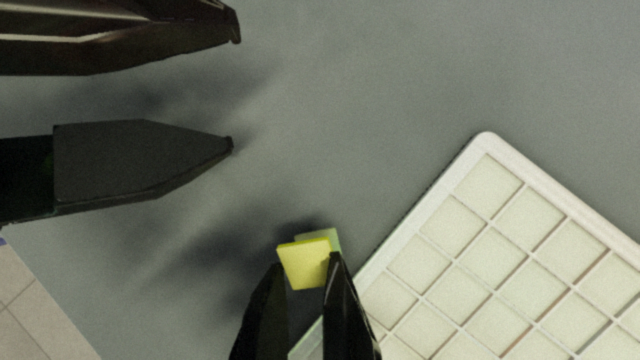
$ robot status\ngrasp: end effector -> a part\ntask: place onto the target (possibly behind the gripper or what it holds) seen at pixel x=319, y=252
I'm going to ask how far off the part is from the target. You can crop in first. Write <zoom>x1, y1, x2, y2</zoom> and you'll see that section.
<zoom>250, 170, 410, 330</zoom>
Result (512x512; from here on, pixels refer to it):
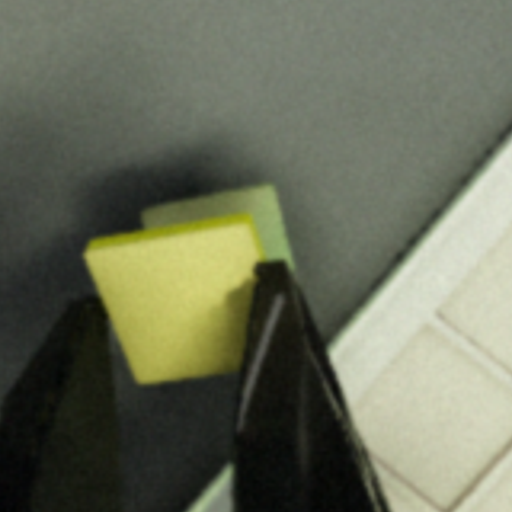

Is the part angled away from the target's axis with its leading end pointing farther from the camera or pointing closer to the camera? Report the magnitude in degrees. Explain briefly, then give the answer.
If it were straight, the part would be seen about 23° from end-on
It's seen about 40° from end-on
Its back end leans 40 - 23 = 17° farther from the camera, so its leading end points closer to the camera
Answer: closer, 17°

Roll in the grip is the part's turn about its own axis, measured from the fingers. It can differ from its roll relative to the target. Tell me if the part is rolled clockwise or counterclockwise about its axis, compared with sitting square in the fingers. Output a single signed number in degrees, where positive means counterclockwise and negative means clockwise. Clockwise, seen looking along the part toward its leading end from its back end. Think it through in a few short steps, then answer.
Across its leading end, its midline runs from (115, 307) to (274, 282)
Square in the fingers, that would run from (115, 307) to (274, 282)
So it's rolled about 0°
Answer: 0

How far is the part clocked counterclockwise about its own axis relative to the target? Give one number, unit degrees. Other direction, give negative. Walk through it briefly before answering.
Across its leading end, its midline runs from (115, 307) to (274, 282)
Matched to the target, that would run from (115, 306) to (274, 284)
So it's rolled about 1° counterclockwise
Answer: 1

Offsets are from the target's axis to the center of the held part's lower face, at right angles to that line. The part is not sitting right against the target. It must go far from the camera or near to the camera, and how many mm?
Far from the camera, by 5.9 mm.

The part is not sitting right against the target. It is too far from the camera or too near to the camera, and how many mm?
Too near to the camera, by 5.9 mm.

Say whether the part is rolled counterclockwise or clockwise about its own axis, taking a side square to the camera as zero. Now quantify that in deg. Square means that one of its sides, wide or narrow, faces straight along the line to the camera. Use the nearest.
counterclockwise, 29°

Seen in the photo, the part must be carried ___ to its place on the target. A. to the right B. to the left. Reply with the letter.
A

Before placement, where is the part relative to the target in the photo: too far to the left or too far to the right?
It's too far to the left.
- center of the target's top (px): (221, 264)
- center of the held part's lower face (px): (193, 295)
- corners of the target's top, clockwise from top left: (139, 212), (273, 184), (305, 317), (171, 343)
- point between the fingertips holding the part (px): (187, 285)
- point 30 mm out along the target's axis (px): (203, 330)
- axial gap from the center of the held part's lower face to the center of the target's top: 31.9 mm
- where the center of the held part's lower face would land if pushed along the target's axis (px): (214, 231)
